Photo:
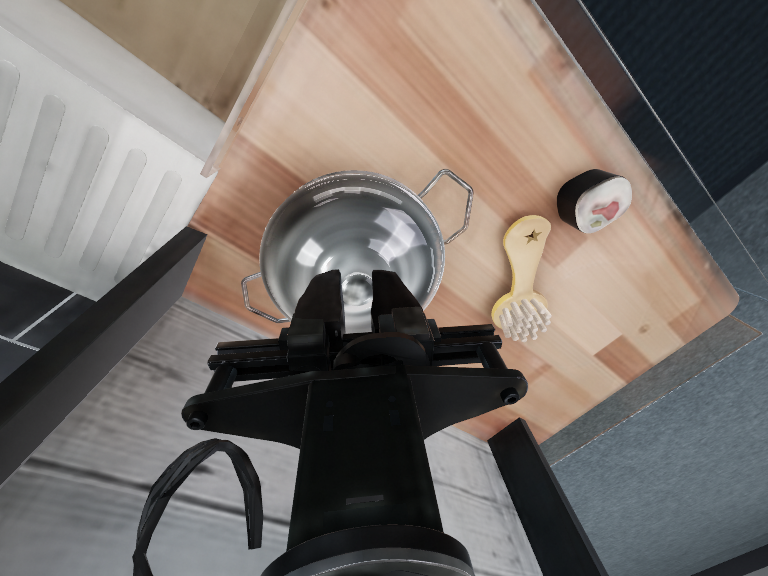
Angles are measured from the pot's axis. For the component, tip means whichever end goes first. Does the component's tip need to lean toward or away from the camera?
It needs to lean toward the camera.

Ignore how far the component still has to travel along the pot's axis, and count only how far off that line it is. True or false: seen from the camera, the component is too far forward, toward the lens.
True
